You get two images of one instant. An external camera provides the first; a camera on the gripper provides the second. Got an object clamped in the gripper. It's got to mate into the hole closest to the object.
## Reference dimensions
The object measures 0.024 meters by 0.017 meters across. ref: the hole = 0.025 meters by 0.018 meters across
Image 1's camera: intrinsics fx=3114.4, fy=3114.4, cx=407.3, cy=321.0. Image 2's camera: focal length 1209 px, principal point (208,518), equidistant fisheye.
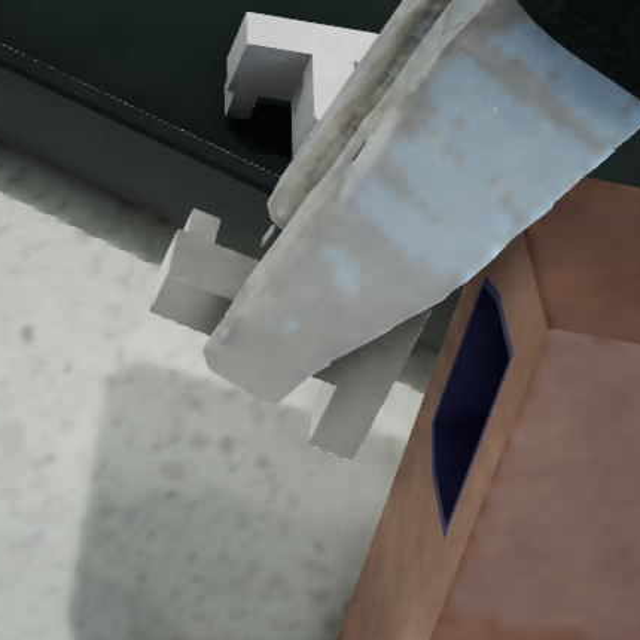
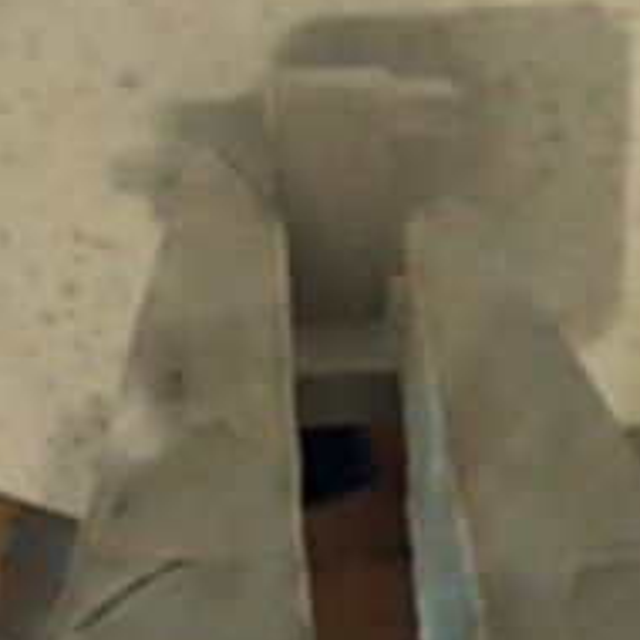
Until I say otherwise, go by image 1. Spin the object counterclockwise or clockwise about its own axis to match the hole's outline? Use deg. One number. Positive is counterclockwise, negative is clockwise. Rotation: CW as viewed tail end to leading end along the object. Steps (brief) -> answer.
Across its leading end, its midline runs from (358,425) to (436,272)
Matched to the hole, that would run from (358,424) to (436,272)
So it's rolled about 0°
=> 0

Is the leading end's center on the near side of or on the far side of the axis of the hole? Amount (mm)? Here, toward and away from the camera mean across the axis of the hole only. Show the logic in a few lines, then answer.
Image 1: leading end at (396,349), hole at (467,398)
Image 2: leading end at (359,361), hole at (273,450)
Let g be the gap along the axis, d the offset away from image 1's camera, and s the offset downward in image 1
s ≈ -4.2 mm
In image 1 it looks 9.5 mm out along the axis: 0.96 g + 0.27 d = 9.5
In image 2 it looks 10.6 mm across the axis (right is positive): 0.87 d - 0.5 s = 10.6
Solving: g = 7.1 mm, d = 9.8 mm
=> 9.8 mm to the far side

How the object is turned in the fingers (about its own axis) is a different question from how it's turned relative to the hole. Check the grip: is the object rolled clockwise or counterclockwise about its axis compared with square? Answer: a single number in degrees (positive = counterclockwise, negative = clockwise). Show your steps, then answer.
Across its leading end, its midline runs from (358,425) to (436,272)
Square in the fingers, that would run from (358,423) to (436,273)
So it's rolled about 1° counterclockwise
=> 1

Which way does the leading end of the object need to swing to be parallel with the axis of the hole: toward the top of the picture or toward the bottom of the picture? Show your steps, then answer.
Leading end at (396,349)
30 mm back along its center line: (166,257)
If it were straight, that would be at (155,306)
The difference has a component of 50.9 px toward the top of the picture
At about 8.4 px/mm, that's 50.9 / 8.4 = 6.1 mm
Its tail end leans asin(6.1 / 30) = 12° that way, so its leading end points toward the bottom of the picture
=> Up

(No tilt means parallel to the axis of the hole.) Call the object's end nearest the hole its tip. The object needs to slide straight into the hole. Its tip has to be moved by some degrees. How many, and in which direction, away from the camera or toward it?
5 degrees, away from the camera.

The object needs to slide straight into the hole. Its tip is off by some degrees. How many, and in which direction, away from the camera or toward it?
5 degrees, toward the camera.

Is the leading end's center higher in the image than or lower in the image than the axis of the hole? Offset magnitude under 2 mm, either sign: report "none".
Higher

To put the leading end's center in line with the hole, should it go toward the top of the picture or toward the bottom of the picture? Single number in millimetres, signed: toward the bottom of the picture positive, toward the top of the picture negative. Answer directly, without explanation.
4.2
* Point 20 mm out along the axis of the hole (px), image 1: (305,370)
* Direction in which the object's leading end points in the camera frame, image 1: [0.91, 0.37, 0.16]
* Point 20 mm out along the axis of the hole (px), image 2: (230,270)
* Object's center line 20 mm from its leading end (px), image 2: (361,177)
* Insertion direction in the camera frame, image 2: [0.23, 0.84, 0.49]
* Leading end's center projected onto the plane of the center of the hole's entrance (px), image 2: (371,422)
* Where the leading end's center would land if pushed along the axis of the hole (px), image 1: (452,359)

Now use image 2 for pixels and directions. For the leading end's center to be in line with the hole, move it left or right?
Left

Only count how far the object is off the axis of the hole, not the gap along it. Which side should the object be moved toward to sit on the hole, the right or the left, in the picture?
left
